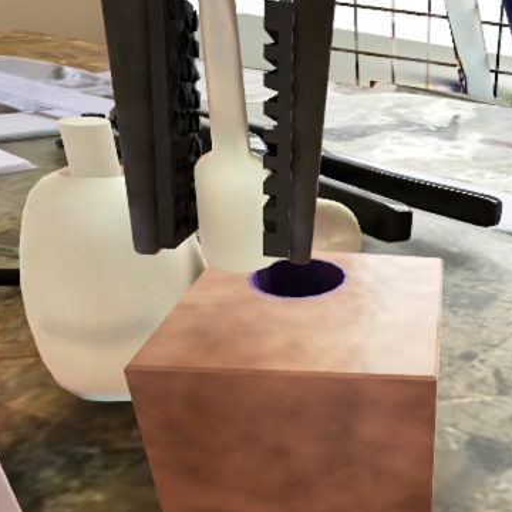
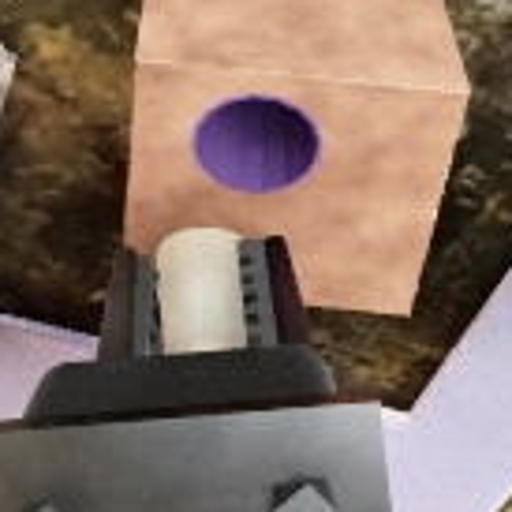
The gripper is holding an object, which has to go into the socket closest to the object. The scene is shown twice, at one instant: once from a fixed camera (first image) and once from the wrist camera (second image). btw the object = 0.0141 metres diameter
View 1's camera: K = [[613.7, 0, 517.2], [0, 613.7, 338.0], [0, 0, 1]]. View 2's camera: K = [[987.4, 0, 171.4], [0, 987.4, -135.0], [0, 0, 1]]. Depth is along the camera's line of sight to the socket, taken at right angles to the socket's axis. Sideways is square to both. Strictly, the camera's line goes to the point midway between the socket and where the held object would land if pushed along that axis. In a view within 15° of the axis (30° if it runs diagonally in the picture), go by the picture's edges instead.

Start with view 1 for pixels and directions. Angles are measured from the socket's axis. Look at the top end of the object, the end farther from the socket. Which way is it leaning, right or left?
Right
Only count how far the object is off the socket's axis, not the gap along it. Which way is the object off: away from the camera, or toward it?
toward
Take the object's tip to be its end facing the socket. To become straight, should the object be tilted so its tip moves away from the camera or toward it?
It should be tilted so its tip moves toward the camera.
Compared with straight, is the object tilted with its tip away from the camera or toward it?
It's tilted with its tip away from the camera.
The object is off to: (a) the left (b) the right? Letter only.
a
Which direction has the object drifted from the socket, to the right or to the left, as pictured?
It has drifted to the left.
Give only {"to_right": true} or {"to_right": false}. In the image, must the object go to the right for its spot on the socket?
{"to_right": true}
